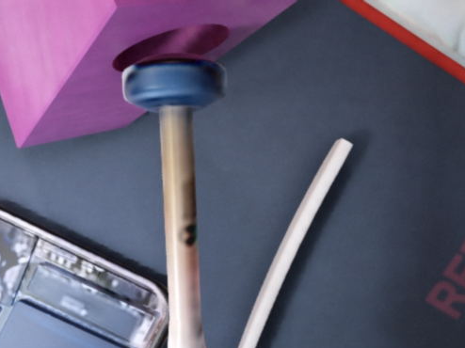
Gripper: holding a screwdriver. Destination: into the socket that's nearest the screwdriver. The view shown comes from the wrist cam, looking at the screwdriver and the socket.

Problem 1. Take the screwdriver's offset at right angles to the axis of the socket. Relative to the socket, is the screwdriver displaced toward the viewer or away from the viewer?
Toward the viewer
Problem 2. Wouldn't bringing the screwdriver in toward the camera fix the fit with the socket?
No
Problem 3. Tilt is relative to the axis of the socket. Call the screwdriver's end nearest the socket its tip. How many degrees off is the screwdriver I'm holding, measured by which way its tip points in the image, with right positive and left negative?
14°
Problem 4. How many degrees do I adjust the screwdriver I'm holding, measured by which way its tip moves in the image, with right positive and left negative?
-14°
